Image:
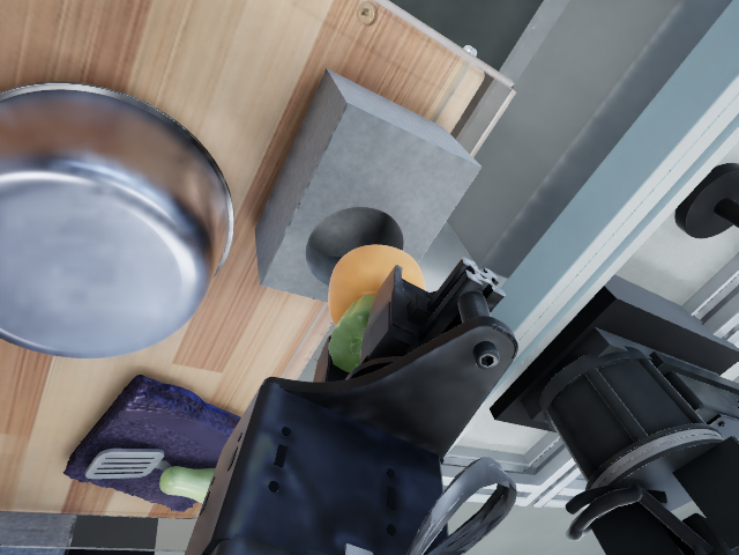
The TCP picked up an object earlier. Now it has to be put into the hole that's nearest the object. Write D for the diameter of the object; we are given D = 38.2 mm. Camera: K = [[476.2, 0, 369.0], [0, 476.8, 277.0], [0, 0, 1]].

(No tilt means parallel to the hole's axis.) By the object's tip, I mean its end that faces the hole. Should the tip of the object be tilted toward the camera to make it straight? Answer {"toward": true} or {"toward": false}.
{"toward": true}
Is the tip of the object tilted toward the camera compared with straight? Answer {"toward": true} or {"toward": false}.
{"toward": false}
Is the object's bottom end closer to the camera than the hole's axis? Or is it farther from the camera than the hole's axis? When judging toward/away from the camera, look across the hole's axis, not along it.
farther
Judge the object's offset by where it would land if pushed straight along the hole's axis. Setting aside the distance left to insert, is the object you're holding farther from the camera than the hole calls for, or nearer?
Farther
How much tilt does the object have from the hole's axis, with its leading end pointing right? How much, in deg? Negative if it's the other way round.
+11
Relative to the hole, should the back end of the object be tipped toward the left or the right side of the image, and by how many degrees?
Toward the right side, 11 degrees
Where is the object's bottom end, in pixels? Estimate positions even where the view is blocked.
(377, 283)
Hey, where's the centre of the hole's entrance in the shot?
(355, 250)
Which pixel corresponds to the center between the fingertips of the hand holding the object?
(380, 321)
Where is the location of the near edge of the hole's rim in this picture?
(339, 209)
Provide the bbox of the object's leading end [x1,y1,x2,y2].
[331, 243, 423, 320]
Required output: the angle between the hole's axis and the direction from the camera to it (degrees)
36
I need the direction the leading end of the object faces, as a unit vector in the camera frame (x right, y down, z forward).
[0.01, -0.52, 0.85]
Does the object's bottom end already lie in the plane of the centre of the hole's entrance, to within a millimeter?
no
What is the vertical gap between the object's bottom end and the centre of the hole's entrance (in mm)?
22.2
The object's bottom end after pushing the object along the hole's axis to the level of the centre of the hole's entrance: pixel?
(365, 252)
